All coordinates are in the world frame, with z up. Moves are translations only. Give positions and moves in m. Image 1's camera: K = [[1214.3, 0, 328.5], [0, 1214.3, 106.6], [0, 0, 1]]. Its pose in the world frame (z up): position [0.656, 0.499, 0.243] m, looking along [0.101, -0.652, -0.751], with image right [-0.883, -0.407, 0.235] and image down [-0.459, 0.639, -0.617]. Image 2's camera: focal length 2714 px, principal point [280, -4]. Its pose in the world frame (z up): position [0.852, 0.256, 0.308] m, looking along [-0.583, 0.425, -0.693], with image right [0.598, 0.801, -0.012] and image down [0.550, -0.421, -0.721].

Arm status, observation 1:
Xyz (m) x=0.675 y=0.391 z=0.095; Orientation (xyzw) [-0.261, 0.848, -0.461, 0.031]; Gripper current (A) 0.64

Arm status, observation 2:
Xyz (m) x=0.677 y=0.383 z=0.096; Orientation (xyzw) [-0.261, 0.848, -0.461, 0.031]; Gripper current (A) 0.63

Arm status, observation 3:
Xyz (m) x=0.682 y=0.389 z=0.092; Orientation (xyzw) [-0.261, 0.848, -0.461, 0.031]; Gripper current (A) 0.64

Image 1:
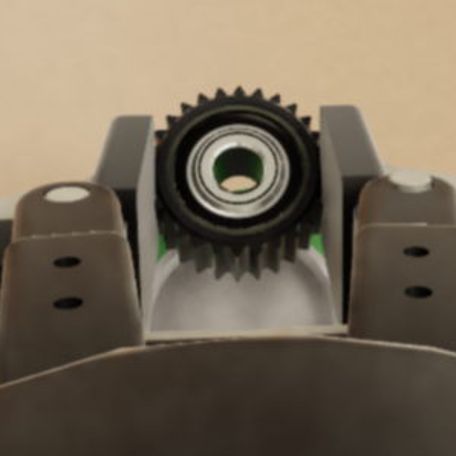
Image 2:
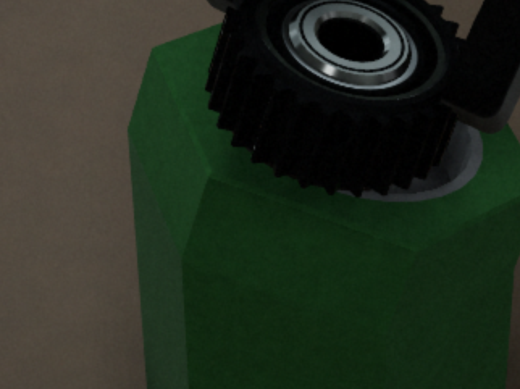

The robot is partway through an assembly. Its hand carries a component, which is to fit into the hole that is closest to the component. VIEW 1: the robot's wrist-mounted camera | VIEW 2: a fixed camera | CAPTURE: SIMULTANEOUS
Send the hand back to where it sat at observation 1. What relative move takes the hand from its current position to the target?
x=-0.007 y=0.002 z=0.003

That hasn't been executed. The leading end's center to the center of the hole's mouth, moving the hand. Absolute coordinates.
x=0.673 y=0.400 z=0.078
